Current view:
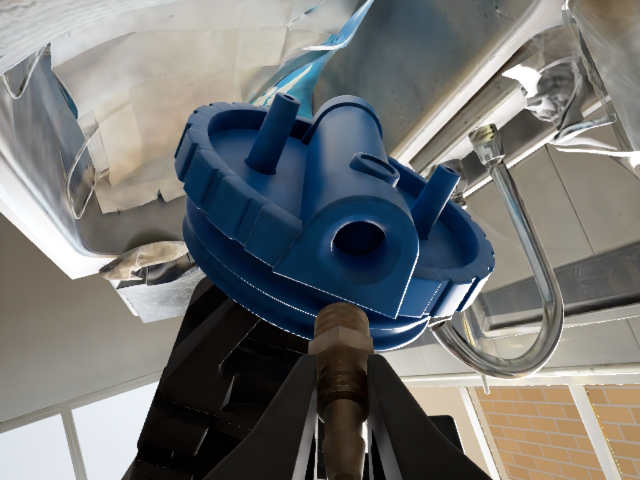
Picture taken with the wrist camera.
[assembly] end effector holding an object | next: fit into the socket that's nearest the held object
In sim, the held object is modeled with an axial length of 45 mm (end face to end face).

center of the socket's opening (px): (360, 251)
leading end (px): (341, 322)
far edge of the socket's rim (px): (362, 282)
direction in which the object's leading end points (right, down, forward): [0.02, -0.48, 0.88]
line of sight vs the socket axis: 28 deg
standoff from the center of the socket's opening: 3.2 mm
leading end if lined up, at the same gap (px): (361, 257)
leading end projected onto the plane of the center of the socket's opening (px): (341, 315)
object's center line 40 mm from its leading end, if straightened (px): (347, 453)
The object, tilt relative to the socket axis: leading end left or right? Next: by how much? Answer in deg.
right, 1 deg
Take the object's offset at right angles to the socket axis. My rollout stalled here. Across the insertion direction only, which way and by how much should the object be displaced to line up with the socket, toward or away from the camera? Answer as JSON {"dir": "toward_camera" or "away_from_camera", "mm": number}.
{"dir": "toward_camera", "mm": 18.0}
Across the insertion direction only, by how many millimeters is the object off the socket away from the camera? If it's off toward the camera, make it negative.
+18.0 mm
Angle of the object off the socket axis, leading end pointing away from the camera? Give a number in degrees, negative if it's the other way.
-2
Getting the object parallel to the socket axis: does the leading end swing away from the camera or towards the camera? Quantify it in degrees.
away, 2 deg
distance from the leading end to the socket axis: 18.9 mm
